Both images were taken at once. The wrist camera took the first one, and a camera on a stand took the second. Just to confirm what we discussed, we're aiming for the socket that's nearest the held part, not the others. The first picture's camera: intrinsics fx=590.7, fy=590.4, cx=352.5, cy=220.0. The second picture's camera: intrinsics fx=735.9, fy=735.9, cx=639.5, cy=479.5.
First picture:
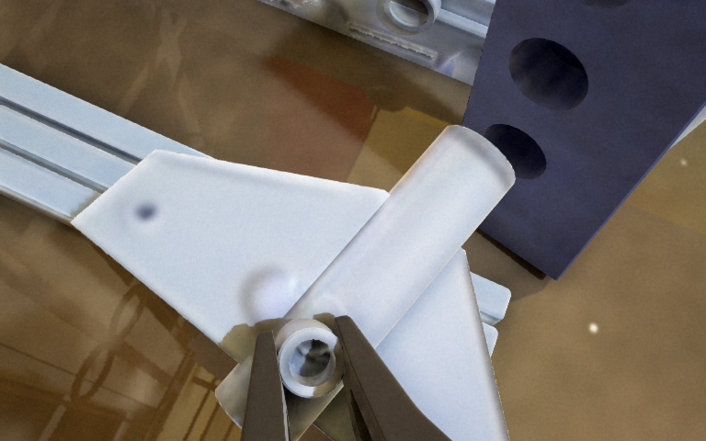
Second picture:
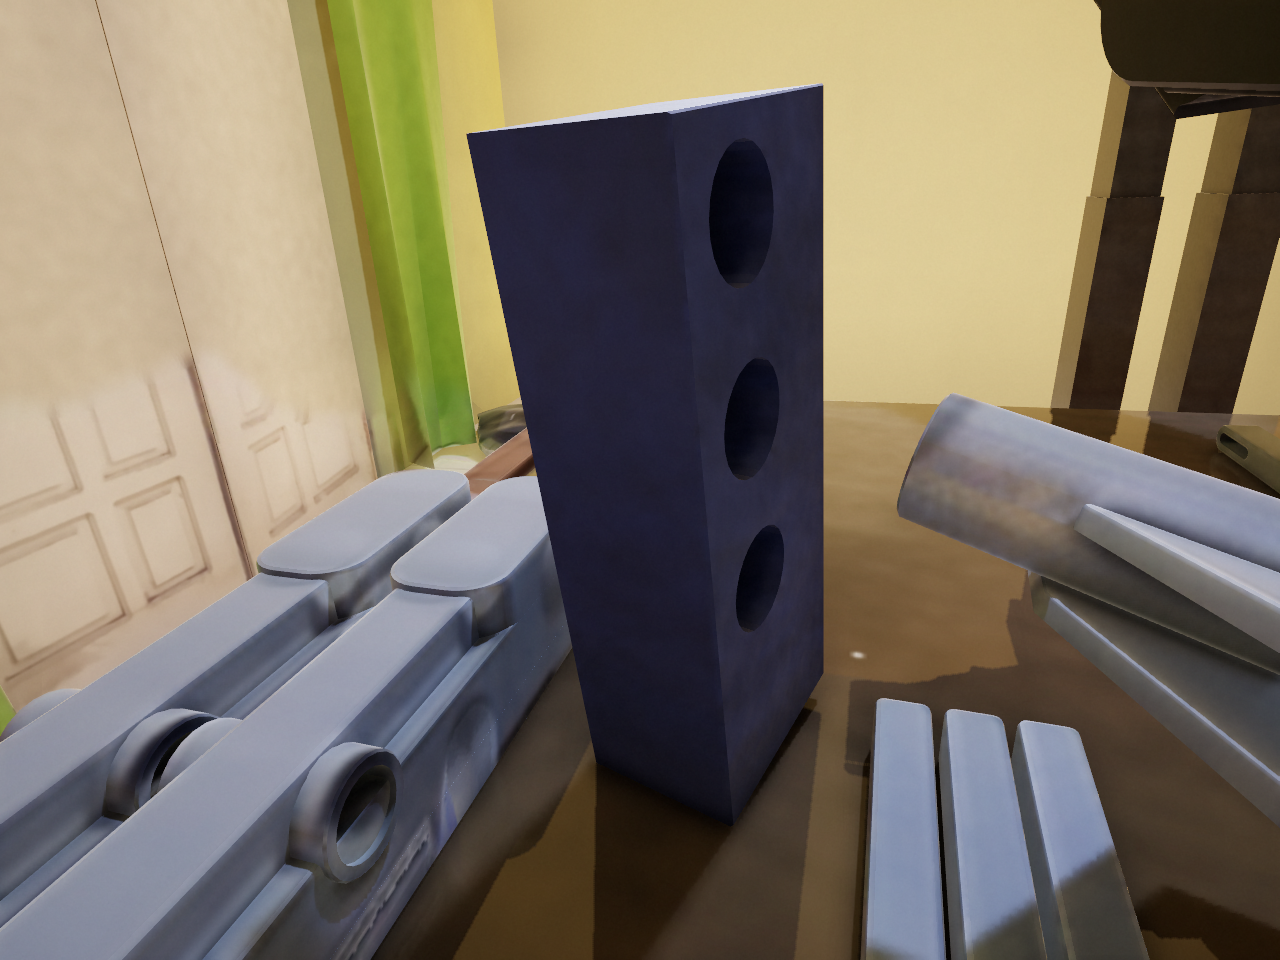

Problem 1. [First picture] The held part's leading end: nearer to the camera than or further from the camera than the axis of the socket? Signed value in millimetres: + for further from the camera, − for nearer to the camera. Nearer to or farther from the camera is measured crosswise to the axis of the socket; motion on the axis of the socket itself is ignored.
1.9

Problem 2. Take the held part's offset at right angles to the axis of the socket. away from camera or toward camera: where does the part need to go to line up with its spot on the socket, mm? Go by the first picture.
toward camera, 1.9 mm

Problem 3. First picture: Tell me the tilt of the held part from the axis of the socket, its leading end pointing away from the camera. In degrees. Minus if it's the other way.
-13

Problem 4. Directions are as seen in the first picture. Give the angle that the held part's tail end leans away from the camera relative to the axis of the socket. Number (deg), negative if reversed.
13
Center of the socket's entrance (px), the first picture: [547, 75]
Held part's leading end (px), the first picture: [480, 154]
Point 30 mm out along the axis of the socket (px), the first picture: [487, 144]
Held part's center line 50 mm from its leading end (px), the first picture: [355, 300]
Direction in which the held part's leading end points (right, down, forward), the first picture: [0.65, -0.74, 0.14]
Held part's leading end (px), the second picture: [924, 454]
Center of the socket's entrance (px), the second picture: [753, 419]
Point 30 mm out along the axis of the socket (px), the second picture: [910, 442]
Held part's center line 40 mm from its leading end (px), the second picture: [1188, 553]
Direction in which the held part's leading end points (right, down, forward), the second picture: [-0.81, -0.38, 0.45]
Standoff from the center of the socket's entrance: 32.4 mm
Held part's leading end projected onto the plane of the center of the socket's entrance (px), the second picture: [753, 428]
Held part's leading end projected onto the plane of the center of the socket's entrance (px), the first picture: [544, 80]
